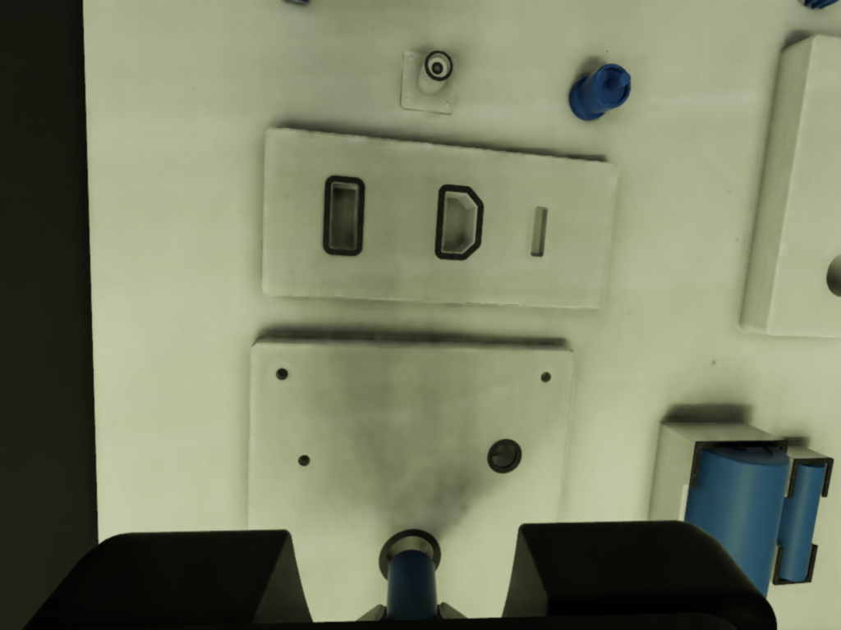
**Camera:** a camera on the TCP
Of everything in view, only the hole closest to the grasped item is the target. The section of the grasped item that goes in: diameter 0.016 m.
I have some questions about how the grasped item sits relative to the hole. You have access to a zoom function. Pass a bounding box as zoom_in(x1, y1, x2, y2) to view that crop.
zoom_in(340, 470, 490, 620)
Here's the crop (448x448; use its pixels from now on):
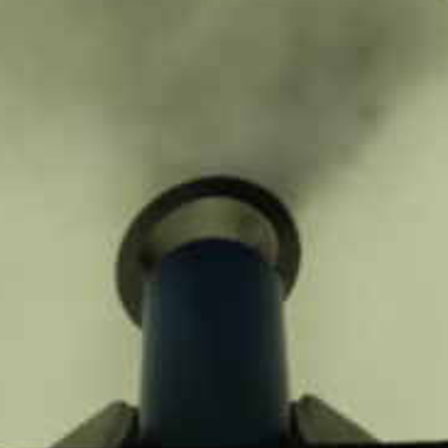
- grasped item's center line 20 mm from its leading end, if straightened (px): (245, 424)
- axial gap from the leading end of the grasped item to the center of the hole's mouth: 5.0 mm
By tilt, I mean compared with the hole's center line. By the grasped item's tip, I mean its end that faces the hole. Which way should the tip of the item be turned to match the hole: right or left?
Left
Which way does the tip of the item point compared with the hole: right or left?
Right
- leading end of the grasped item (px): (213, 295)
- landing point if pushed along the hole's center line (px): (207, 267)
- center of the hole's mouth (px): (209, 264)
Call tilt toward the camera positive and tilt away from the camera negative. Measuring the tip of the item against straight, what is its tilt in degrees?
+2°
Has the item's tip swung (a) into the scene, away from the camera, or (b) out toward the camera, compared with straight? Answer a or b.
b
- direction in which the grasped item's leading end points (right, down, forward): [-0.02, -0.20, 0.98]
